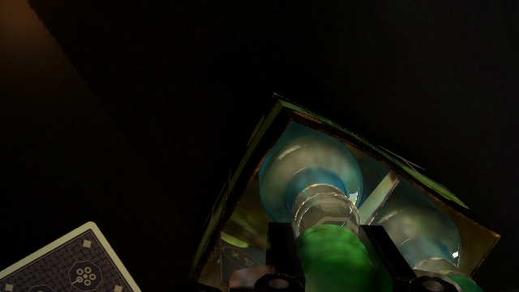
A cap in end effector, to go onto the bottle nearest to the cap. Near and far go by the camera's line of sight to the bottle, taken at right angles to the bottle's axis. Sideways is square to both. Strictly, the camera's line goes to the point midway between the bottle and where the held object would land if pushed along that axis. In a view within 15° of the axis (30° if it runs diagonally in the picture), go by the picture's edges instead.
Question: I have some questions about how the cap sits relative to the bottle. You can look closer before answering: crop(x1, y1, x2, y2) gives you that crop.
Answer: crop(250, 132, 410, 292)
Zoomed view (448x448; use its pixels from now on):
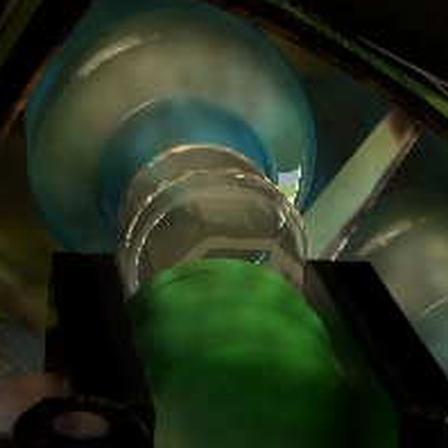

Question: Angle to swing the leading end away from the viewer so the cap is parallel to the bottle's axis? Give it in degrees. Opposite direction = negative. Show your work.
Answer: Leading end at (211, 356)
10 mm back along its center line: (227, 403)
If it were straight, that would be at (225, 396)
The difference has a component of 7.3 px away from the viewer
At about 8.55 px/mm, that's 7.3 / 8.55 = 0.9 mm
Its tail end leans asin(0.9 / 10) = 5° that way, so its leading end points toward the viewer
Answer: 5

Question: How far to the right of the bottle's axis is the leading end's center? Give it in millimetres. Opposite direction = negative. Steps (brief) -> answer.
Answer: Leading end at (211, 356), bottle at (234, 313)
Gap along the axis ≈ 9.7 mm
Pushed straight on, it lands at (200, 322)
Its miss has a component of 35.0 px to the left
Scale that way ≈ 8.26 px/mm
Offset = 35.0 / 8.26 = 4.2 mm
Answer: -4.2
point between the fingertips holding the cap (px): (204, 334)
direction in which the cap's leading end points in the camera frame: [-0.04, -0.29, 0.96]
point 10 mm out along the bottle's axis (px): (248, 348)
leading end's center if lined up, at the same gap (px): (247, 347)
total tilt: 5°
